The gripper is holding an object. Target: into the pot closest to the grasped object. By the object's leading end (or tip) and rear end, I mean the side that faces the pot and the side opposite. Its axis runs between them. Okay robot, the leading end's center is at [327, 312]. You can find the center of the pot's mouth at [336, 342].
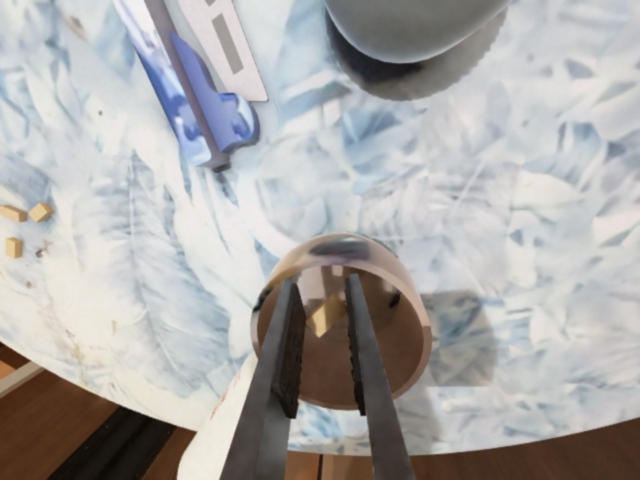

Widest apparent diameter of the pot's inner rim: 168 px
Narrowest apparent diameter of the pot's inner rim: 138 px
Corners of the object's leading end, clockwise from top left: [306, 317], [334, 292], [348, 306], [320, 332]
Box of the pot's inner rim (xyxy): [257, 265, 423, 405]
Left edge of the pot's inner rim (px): [256, 329]
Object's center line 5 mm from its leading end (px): [326, 316]
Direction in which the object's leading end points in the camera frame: [0.10, -0.08, 0.99]
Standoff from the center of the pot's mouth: 4.2 mm
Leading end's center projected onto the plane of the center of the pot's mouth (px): [327, 307]
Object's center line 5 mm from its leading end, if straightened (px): [326, 318]
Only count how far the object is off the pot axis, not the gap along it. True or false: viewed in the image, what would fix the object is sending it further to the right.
True
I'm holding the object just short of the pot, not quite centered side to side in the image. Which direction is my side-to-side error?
Leftward.
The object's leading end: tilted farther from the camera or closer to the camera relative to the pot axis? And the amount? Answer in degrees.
11 degrees farther
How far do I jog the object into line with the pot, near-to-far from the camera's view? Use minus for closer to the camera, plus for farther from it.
+20.7 mm
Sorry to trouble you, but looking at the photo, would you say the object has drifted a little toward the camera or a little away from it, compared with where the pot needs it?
toward
